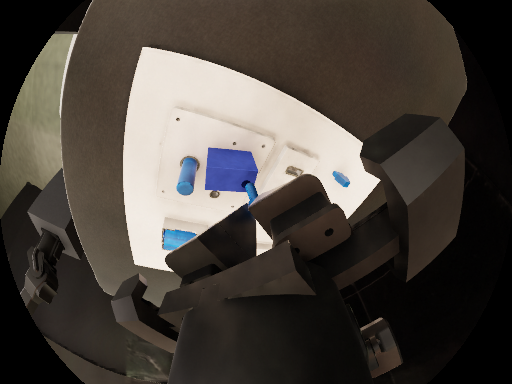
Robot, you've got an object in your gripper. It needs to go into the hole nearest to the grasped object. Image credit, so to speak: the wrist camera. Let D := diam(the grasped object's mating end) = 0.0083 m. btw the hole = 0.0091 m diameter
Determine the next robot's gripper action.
Tilt the object's tail end 3° to the left and 6° nearer to the camera, pivoting on its leading end. Shift the object 2.7 mm to the left and 2.2 mm further from the camera. Then push it straight in.
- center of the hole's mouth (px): (246, 184)
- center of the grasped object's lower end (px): (249, 185)
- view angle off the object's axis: 45°
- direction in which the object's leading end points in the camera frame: [-0.26, -0.69, 0.68]
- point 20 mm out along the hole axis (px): (249, 199)
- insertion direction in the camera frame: [-0.19, -0.64, 0.75]
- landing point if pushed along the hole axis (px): (248, 181)
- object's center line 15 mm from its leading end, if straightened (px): (252, 197)
